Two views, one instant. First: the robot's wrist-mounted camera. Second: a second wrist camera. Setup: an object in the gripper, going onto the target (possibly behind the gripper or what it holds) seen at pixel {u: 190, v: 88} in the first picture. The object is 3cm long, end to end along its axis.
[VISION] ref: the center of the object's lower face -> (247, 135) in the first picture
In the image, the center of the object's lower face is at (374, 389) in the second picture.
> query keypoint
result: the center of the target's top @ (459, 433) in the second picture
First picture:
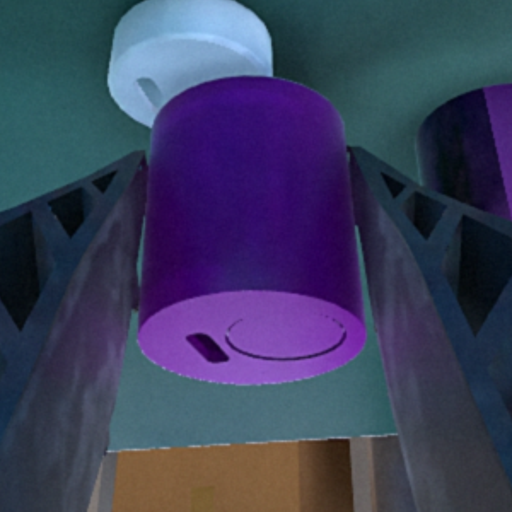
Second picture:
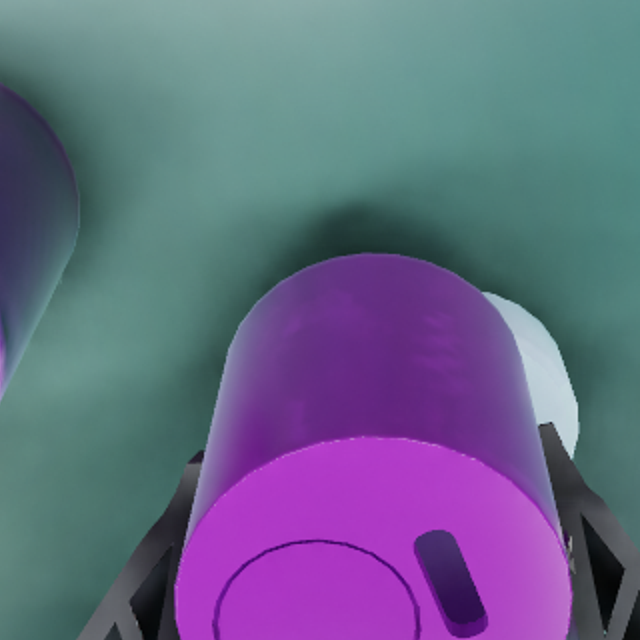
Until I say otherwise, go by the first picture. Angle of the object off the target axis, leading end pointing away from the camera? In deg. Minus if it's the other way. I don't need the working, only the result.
0
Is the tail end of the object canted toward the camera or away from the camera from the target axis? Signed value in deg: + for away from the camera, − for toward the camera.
0
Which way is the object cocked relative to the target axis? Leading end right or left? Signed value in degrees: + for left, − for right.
1
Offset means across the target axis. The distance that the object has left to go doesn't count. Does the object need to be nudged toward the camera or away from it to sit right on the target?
Toward it
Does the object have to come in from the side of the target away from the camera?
Yes
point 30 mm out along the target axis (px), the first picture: (176, 291)
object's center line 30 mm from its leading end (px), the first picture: (251, 342)
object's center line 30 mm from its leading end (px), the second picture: (374, 609)
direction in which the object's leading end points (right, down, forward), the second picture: [-0.02, -0.33, 0.94]
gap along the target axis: 3.0 mm
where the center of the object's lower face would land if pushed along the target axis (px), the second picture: (373, 373)
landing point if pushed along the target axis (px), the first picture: (248, 118)
